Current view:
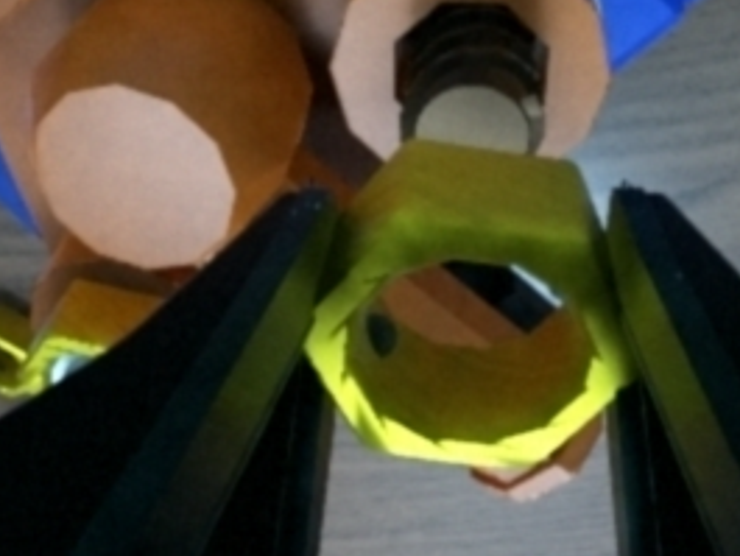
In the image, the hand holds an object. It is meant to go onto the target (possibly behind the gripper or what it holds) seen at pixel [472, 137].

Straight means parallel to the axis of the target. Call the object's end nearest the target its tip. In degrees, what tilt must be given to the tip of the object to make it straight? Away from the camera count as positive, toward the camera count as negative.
-5°
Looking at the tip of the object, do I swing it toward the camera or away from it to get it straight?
Toward
